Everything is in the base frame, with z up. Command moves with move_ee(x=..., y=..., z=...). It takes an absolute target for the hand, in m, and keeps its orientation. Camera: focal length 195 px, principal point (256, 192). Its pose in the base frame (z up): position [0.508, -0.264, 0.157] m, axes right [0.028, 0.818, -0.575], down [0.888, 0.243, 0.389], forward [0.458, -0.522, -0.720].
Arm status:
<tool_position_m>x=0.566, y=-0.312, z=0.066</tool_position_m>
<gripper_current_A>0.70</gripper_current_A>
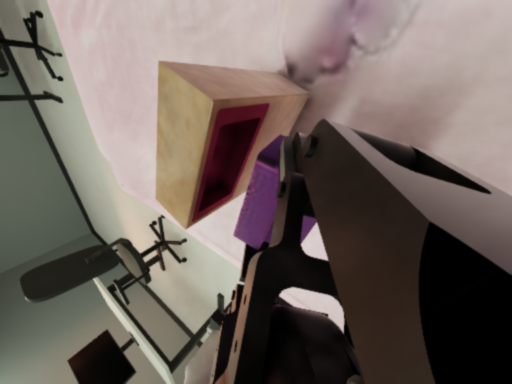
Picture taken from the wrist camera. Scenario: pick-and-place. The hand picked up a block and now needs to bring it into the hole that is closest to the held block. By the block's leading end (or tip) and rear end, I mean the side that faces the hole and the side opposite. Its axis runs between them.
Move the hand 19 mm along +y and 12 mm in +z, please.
move_ee(x=0.566, y=-0.293, z=0.078)
